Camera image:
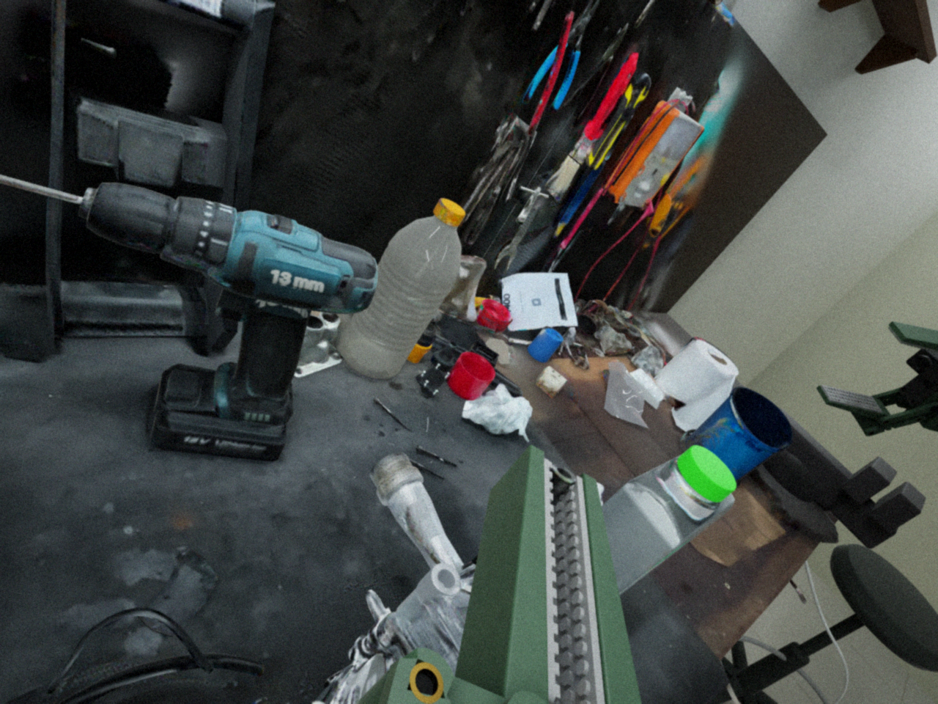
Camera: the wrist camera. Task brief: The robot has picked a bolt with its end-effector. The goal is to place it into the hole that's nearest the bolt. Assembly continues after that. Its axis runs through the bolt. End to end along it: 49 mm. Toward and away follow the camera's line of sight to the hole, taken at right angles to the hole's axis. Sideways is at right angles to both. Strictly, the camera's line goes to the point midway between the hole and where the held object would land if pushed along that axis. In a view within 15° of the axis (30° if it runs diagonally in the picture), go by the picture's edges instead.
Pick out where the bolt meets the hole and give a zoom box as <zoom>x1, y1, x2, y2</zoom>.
<zoom>420, 520, 520, 620</zoom>
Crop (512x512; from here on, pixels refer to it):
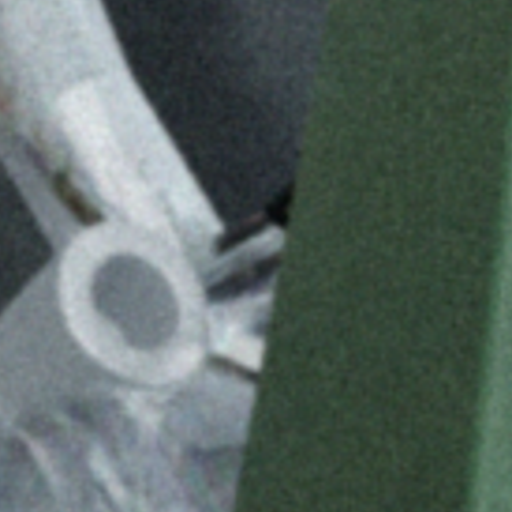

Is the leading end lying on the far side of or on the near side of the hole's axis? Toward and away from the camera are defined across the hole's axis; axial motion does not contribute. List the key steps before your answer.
Leading end at [296, 227], hole at [136, 299]
Gap along the axis ≈ 12.3 mm
Pushed straight in, it lands at [205, 322]
Its miss has a component of 37.5 px to the far side
Scale that way ≈ 11.71 px/mm
Offset = 37.5 / 11.71 = 3.2 mm
=> far side

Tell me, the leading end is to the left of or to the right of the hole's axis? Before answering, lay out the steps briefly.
Leading end at [296, 227], hole at [136, 299]
Gap along the axis ≈ 12.3 mm
Pushed straight in, it lands at [205, 322]
Its miss has a component of 66.1 px right
Scale that way ≈ 15.5 px/mm
Offset = 66.1 / 15.5 = 4.3 mm
=> right

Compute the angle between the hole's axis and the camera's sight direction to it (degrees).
41 degrees

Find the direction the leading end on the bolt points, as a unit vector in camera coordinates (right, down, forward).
[-0.50, 0.72, 0.47]

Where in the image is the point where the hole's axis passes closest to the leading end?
[225, 203]

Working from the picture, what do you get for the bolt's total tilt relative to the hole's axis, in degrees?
2 degrees
